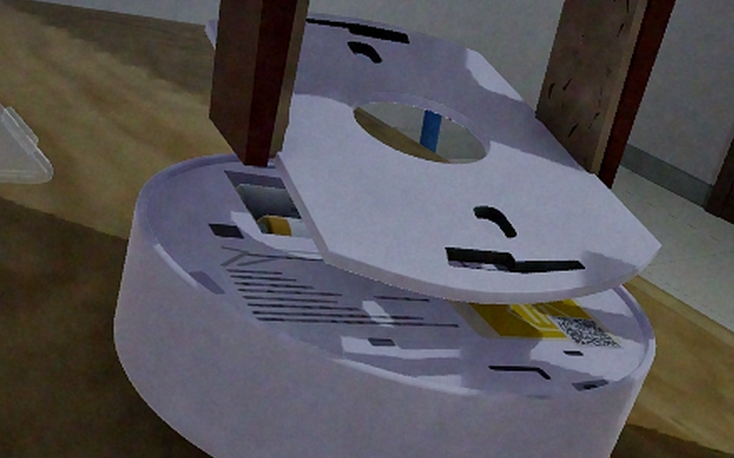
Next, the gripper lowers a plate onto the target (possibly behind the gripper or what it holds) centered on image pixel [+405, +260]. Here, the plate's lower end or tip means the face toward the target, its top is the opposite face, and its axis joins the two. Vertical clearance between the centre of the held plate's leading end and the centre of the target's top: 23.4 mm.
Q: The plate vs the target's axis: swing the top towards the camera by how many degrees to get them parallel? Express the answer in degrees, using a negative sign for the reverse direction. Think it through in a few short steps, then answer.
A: Lower end at [417, 138]
10 mm back along its center line: [433, 88]
If it were straight, that would be at [433, 85]
The difference has a component of 2.1 px nearer to the camera
At about 1.13 px/mm, that's 2.1 / 1.13 = 1.9 mm
Its top leans asin(1.9 / 10) = 11° that way, so its lower end points further from the camera
=> -11
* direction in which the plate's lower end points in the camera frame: [-0.31, 0.84, 0.44]
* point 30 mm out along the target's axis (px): [453, 109]
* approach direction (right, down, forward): [-0.31, 0.91, 0.27]
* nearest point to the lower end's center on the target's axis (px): [442, 144]
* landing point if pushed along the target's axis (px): [381, 255]
